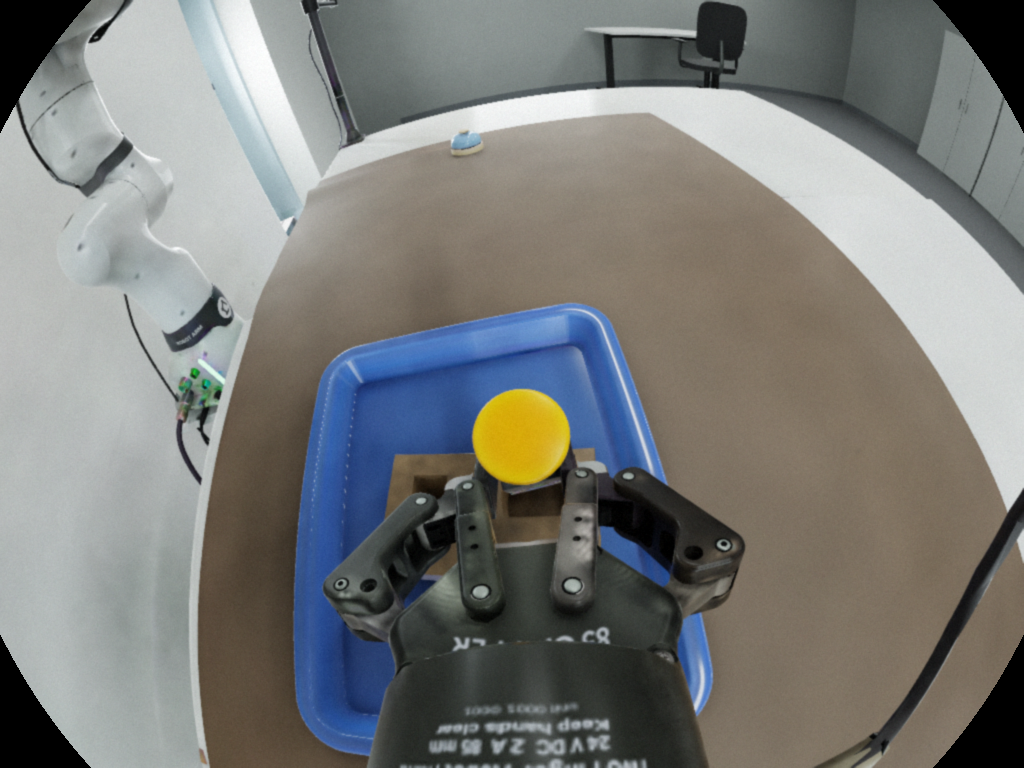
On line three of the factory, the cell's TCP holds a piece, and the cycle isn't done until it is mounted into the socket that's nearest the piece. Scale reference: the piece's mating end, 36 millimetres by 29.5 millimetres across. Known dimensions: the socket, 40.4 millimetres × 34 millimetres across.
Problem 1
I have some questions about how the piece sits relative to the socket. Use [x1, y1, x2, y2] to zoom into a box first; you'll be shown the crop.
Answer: [430, 290, 670, 530]
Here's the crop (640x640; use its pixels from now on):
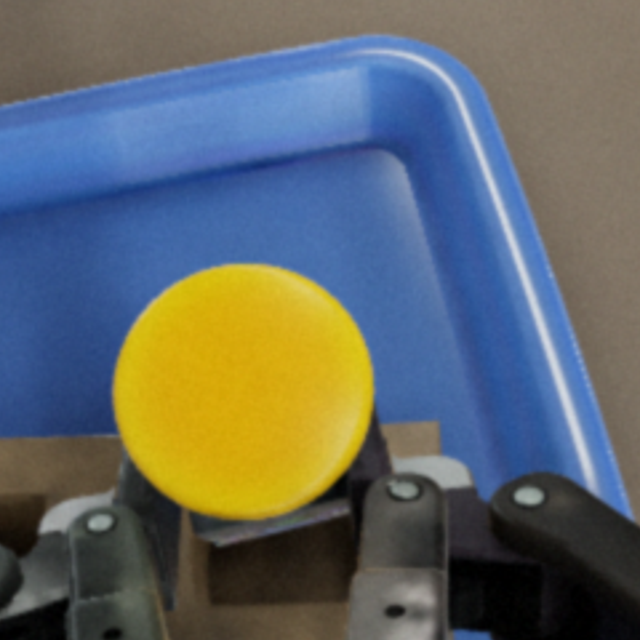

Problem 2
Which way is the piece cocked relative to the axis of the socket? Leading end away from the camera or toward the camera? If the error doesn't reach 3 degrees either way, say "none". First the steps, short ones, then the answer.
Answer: Leading end at [276, 466]
50 mm back along its center line: [256, 421]
If it were straight, that would be at [246, 351]
The difference has a component of 65.8 px toward the camera
At about 5.18 px/mm, that's 65.8 / 5.18 = 12.7 mm
Its rear end leans asin(12.7 / 50) = 15° that way, so its leading end points away from the camera
So: Away

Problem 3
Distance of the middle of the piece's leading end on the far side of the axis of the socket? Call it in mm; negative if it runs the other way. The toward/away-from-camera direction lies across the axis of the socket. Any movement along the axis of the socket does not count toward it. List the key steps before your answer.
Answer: Leading end at [276, 466], socket at [274, 535]
Gap along the axis ≈ 27.5 mm
Pushed straight in, it lands at [287, 511]
Its miss has a component of 19.6 px away from the camera
Scale that way ≈ 3.93 px/mm
Offset = 19.6 / 3.93 = 5.0 mm
So: +5.0

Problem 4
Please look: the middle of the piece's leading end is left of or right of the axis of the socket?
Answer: Right

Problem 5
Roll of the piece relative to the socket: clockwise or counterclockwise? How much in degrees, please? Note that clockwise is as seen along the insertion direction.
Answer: Counterclockwise, 13 degrees

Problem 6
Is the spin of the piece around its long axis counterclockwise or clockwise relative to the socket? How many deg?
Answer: Counterclockwise, 13 degrees

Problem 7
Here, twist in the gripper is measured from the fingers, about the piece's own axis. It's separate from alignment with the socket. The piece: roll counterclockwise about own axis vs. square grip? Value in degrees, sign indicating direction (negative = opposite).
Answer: +8

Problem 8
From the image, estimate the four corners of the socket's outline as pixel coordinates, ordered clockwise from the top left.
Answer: [192, 472], [358, 465], [363, 601], [186, 606]

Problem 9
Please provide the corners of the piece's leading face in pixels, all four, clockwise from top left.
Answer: [183, 424], [338, 384], [371, 508], [211, 548]

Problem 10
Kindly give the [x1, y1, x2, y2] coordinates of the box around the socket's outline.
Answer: [186, 465, 363, 606]

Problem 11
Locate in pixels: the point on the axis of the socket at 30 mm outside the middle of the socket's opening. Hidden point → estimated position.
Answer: [260, 487]

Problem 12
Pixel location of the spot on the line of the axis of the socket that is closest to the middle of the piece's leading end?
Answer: [261, 492]
